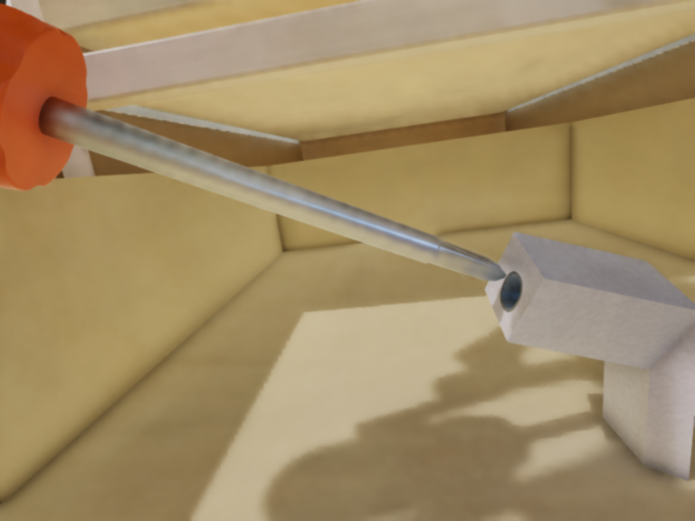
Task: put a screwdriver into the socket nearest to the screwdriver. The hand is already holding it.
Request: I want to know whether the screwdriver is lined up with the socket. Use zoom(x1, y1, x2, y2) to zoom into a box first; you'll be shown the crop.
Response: zoom(350, 180, 520, 350)
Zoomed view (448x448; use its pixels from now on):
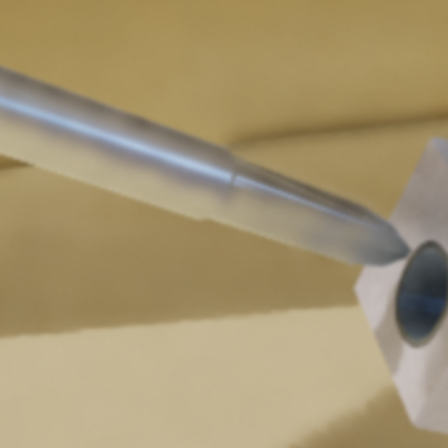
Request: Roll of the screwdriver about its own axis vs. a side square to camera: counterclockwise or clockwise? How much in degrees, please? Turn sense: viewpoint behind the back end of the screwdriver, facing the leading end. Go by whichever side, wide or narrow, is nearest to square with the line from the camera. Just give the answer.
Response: clockwise, 23°
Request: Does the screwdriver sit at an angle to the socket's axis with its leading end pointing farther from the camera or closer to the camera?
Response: farther
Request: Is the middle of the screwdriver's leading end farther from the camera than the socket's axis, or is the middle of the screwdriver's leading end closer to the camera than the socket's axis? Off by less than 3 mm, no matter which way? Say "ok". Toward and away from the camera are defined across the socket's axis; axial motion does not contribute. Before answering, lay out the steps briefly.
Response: Leading end at (407, 251), socket at (422, 293)
Gap along the axis ≈ 1.3 mm
Pushed straight in, it lands at (420, 254)
Its miss has a component of 10.8 px farther from the camera
Scale that way ≈ 5.39 px/mm
Offset = 10.8 / 5.39 = 2.0 mm
=> ok
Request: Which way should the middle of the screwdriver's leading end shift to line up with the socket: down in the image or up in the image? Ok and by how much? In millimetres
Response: down, 3.5 mm
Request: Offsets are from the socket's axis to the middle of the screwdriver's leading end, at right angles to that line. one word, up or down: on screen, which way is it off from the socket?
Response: up
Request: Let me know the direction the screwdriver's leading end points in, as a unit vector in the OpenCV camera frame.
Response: [0.91, 0.29, 0.29]
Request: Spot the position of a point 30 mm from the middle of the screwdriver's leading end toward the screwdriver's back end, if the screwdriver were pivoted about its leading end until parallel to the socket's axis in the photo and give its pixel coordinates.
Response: (98, 187)
